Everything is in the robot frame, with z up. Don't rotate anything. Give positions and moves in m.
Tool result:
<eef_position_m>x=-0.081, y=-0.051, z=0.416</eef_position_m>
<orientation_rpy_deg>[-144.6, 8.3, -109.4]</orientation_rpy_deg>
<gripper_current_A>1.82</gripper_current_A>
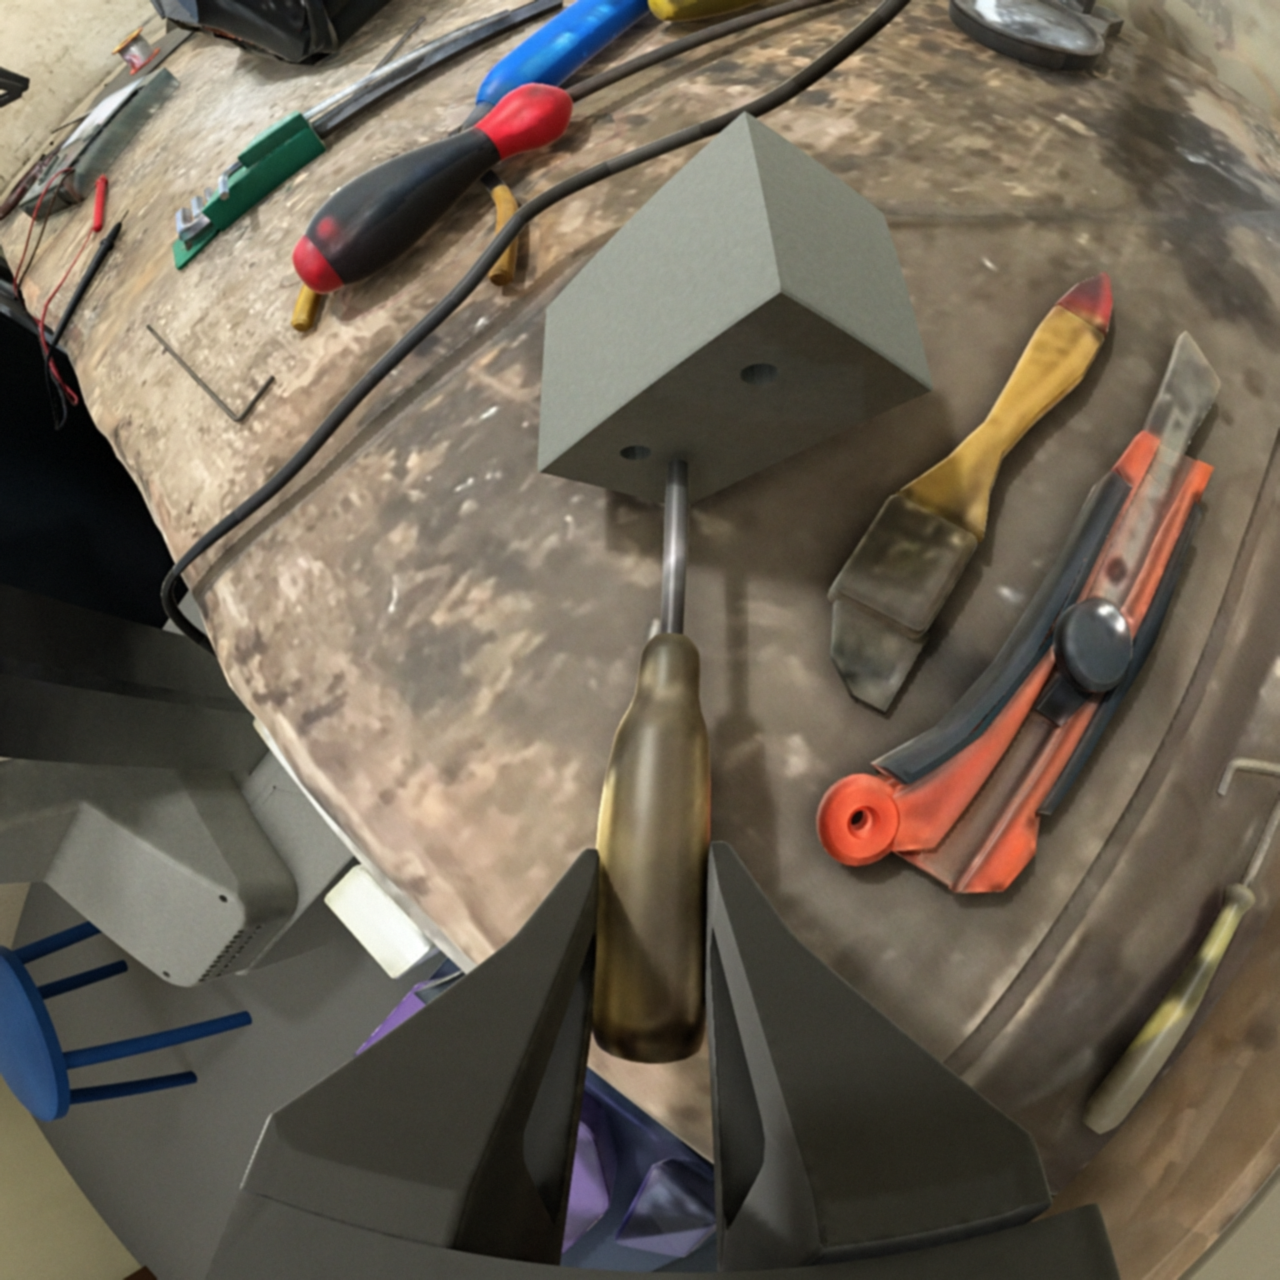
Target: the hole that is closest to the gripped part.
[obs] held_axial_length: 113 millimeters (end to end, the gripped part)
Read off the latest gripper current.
1.82 A
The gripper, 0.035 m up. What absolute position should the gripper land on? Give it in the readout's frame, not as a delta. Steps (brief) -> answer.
Now at x=-0.081, y=-0.051, z=0.416
Move by x=0.000, y=0.000, z=0.035
x: -0.081 + 0.000 = -0.081
y: -0.051 + 0.000 = -0.051
z: 0.416 + 0.035 = 0.451
Answer: x=-0.081, y=-0.051, z=0.451
